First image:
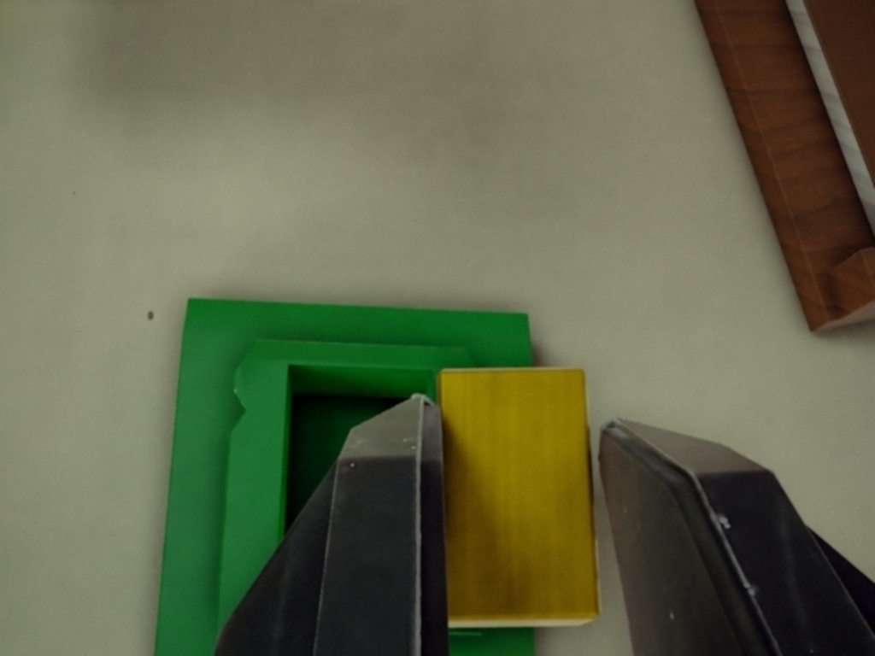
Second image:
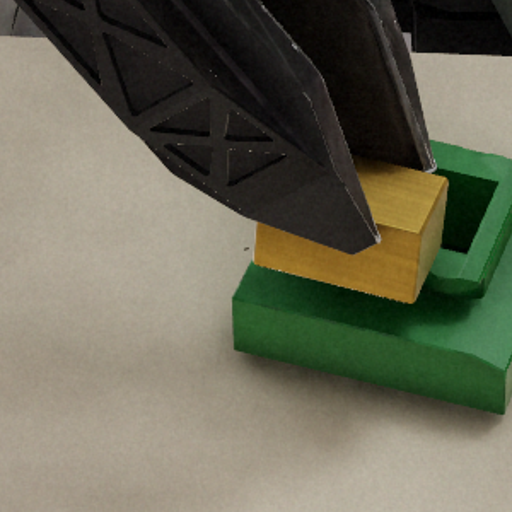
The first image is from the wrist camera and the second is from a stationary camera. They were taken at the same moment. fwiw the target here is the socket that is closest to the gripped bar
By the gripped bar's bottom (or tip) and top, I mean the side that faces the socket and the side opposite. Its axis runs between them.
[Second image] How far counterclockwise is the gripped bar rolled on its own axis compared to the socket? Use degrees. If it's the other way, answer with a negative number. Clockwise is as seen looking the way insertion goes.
1

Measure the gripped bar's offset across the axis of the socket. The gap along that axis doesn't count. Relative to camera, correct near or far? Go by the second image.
Far

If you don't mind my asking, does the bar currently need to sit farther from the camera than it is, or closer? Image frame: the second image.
farther

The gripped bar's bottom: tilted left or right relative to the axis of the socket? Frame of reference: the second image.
Left

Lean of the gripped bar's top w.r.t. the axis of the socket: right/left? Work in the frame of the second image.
Right

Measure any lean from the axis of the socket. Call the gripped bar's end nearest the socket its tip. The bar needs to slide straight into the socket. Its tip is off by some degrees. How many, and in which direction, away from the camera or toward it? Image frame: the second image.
6 degrees, toward the camera.

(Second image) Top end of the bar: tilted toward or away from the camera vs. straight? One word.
away

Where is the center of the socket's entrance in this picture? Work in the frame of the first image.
[356, 481]

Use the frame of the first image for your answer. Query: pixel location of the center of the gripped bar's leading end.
[508, 509]

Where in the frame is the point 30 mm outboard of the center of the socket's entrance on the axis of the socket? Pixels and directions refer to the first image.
[367, 436]

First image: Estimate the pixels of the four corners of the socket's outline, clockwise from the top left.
[286, 363], [433, 369], [429, 605], [272, 602]

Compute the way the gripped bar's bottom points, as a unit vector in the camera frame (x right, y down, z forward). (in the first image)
[0.01, 0.32, 0.95]

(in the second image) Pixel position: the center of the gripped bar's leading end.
[347, 257]

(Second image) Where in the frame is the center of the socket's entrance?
[400, 198]

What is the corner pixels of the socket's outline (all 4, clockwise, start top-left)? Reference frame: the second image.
[335, 144], [500, 181], [467, 255], [299, 215]

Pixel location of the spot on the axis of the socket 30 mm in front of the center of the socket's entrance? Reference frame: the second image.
[402, 55]

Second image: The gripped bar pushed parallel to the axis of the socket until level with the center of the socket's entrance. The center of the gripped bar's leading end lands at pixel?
[347, 268]

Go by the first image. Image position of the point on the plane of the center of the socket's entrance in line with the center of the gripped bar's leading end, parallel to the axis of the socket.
[505, 511]

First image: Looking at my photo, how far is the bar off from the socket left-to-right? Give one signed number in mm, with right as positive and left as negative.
+17.5 mm

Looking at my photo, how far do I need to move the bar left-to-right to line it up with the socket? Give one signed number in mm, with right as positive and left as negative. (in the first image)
-17.5 mm
